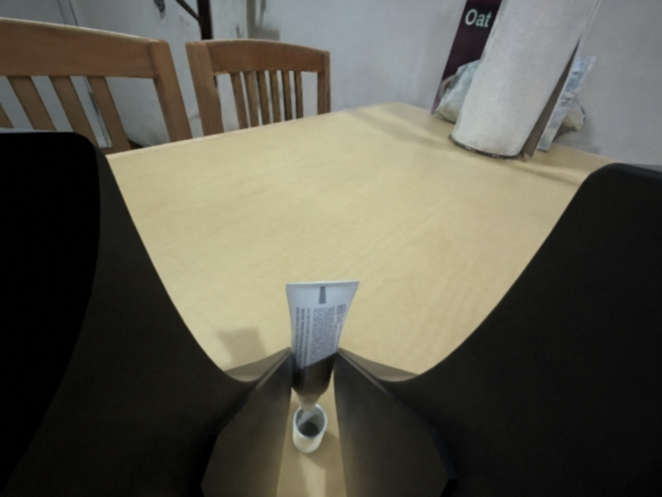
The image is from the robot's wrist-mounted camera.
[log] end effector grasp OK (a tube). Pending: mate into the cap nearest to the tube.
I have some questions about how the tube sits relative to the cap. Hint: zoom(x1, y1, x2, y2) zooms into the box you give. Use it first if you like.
zoom(240, 340, 370, 470)
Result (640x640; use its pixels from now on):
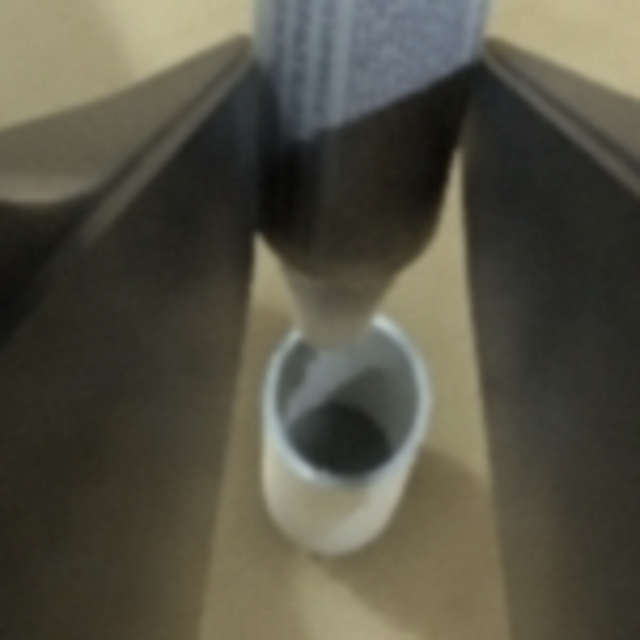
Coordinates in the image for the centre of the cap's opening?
(347, 394)
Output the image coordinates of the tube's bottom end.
(332, 319)
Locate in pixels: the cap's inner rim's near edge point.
(332, 474)
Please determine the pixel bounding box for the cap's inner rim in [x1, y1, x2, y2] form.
[276, 320, 417, 474]
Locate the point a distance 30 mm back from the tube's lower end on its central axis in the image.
(364, 76)
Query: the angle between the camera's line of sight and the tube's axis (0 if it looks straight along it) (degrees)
34°
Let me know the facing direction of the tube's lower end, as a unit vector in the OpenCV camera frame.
[-0.12, 0.88, 0.46]
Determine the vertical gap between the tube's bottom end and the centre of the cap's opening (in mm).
9 mm
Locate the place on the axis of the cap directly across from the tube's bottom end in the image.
(356, 351)
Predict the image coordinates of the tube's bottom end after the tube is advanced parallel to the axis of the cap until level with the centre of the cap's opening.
(324, 363)
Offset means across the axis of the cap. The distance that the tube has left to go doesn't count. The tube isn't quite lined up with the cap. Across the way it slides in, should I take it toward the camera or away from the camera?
toward
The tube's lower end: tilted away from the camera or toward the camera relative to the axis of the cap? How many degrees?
toward, 10°
